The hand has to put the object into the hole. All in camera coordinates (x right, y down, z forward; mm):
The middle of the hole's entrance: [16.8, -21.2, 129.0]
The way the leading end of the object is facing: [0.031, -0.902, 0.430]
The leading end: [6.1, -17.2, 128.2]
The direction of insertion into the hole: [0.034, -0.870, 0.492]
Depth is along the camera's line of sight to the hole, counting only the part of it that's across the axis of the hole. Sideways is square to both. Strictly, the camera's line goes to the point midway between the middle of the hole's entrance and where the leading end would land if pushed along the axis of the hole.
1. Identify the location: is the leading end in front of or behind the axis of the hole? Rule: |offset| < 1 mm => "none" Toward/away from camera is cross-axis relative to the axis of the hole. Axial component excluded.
none
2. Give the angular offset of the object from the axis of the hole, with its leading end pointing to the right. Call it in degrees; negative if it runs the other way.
0
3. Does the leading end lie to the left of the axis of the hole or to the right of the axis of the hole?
left
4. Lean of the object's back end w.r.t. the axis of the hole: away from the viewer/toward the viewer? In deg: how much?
away, 4°
